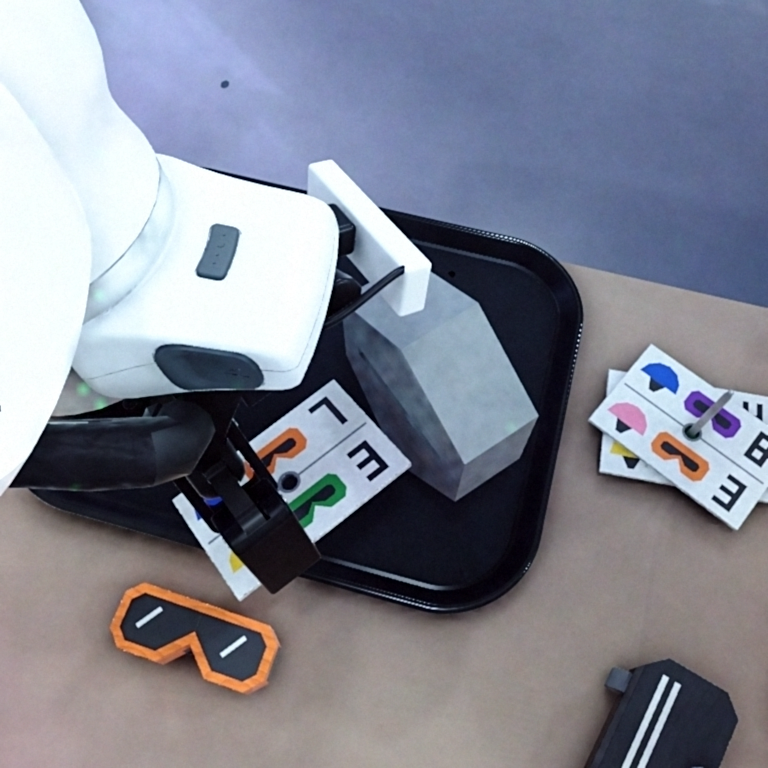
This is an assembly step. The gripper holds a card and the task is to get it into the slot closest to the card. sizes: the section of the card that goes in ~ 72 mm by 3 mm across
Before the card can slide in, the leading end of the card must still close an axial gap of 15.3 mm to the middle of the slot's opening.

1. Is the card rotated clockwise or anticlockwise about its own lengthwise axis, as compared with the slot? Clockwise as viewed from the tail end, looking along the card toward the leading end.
Anticlockwise
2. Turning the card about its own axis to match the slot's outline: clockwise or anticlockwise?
Clockwise
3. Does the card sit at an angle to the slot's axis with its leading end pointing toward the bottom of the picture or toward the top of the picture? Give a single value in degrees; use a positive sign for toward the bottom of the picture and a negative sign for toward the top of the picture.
-5
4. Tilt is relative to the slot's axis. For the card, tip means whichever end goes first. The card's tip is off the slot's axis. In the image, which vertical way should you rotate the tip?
Down
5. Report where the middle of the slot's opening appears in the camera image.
[398, 403]
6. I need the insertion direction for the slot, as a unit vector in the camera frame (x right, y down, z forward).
[0.83, -0.51, 0.23]
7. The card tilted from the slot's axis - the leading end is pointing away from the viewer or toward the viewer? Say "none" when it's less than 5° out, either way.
none
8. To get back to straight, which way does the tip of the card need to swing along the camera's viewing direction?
Away from the camera
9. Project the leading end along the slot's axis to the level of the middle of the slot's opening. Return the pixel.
[394, 406]
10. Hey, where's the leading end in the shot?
[371, 420]
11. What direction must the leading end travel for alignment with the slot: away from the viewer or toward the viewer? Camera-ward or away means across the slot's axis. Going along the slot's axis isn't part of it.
Toward
